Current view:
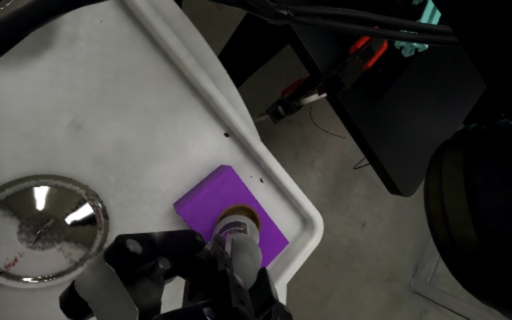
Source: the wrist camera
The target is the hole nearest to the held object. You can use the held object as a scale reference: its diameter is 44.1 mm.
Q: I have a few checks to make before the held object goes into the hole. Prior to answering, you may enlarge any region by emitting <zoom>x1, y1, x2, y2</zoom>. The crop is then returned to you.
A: <zoom>150, 150, 320, 320</zoom>
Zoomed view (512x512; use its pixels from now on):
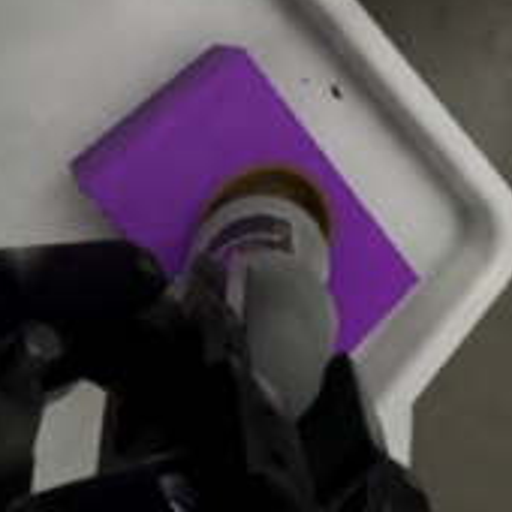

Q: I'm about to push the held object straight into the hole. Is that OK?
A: No. Tilt the held object's rear end 18 deg right, pivoting on its leading end. Move the held object 6.5 mm right and 4.5 mm up in the image. Then slide it straight in.
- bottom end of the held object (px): (259, 262)
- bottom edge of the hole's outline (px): (266, 302)
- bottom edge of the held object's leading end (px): (259, 330)
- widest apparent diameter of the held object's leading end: 140 px
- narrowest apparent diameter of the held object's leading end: 134 px
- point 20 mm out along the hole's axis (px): (287, 253)
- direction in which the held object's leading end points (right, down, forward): [-0.09, -0.04, 1.00]
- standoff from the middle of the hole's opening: 11.7 mm
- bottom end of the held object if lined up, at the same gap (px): (278, 245)
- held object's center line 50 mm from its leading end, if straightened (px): (322, 323)
